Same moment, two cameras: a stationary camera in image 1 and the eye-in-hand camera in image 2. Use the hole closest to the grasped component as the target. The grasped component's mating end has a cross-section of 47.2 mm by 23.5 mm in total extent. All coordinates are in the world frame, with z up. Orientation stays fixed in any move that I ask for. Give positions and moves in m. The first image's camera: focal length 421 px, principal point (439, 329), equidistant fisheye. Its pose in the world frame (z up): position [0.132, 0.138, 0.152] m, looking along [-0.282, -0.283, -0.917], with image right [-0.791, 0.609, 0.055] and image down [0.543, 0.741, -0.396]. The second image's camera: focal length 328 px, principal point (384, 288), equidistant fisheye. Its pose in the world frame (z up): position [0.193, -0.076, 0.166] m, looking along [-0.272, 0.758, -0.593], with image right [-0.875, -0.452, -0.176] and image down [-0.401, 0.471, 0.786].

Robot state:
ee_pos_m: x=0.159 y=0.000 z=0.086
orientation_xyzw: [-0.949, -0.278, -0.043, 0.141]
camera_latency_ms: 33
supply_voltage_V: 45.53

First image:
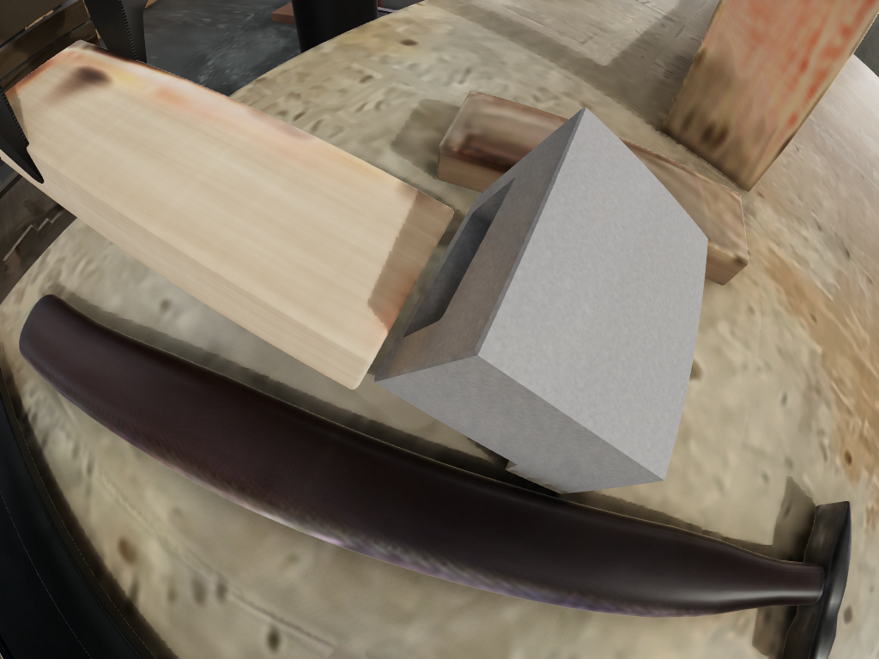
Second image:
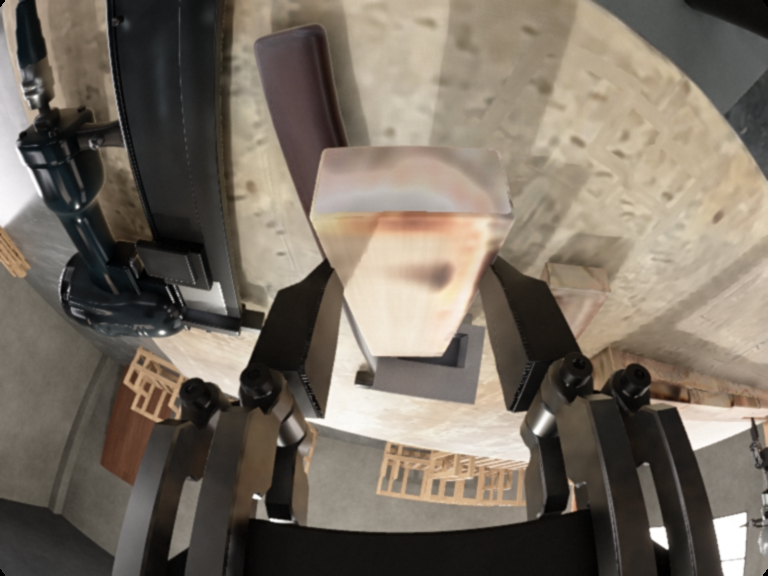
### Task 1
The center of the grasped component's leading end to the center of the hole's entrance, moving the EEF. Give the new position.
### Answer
x=0.140 y=-0.003 z=0.085
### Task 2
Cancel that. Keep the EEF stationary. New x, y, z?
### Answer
x=0.159 y=0.000 z=0.086
